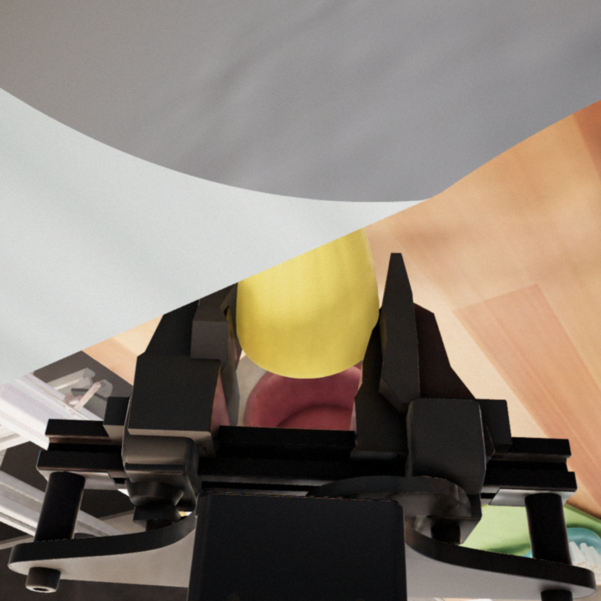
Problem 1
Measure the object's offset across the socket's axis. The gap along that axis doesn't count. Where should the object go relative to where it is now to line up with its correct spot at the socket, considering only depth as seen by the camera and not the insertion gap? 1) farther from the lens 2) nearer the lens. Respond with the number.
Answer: 2
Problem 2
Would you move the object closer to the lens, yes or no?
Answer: Yes
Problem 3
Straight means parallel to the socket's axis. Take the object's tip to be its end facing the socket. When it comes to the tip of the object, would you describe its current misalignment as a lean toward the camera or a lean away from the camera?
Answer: Toward
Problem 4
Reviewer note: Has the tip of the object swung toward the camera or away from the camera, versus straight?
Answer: The tip has swung 9.8° toward the camera.
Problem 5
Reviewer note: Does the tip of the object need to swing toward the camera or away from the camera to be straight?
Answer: The tip needs to swing 9.8° away from the camera.
